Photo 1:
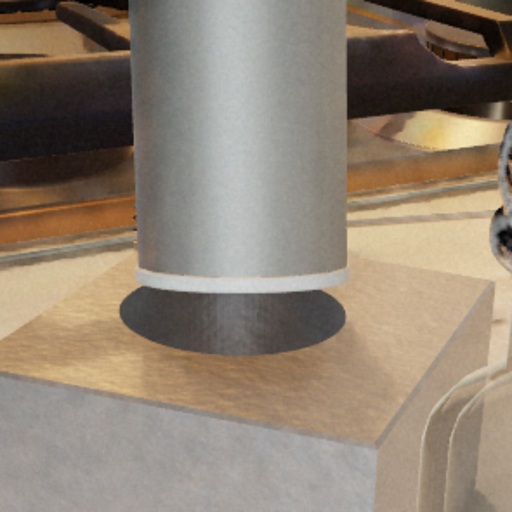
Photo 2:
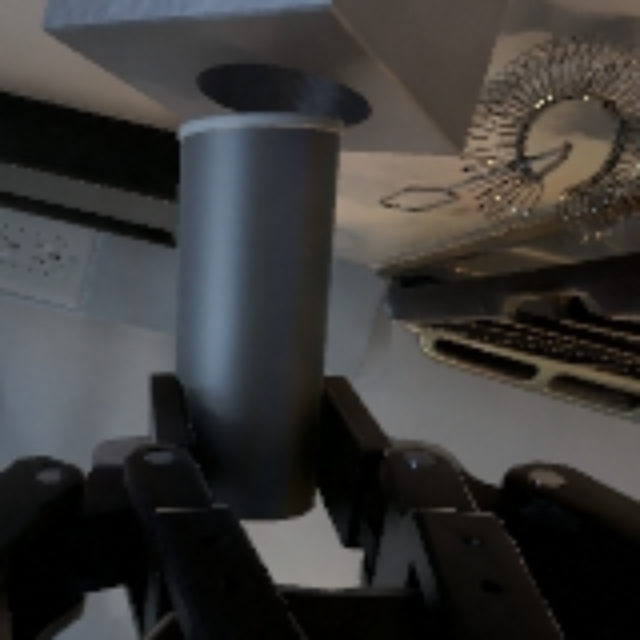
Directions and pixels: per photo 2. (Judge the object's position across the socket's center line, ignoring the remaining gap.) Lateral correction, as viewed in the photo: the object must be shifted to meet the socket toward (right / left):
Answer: Right
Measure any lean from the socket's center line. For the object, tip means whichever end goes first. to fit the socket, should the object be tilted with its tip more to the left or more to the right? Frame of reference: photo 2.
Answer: right
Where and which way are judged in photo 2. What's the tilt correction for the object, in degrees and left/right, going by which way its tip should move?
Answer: 12° right
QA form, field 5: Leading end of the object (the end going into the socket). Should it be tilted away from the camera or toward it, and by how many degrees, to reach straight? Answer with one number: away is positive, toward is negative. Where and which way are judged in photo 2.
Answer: 6°
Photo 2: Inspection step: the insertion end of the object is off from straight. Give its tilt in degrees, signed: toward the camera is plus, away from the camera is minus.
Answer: 6°
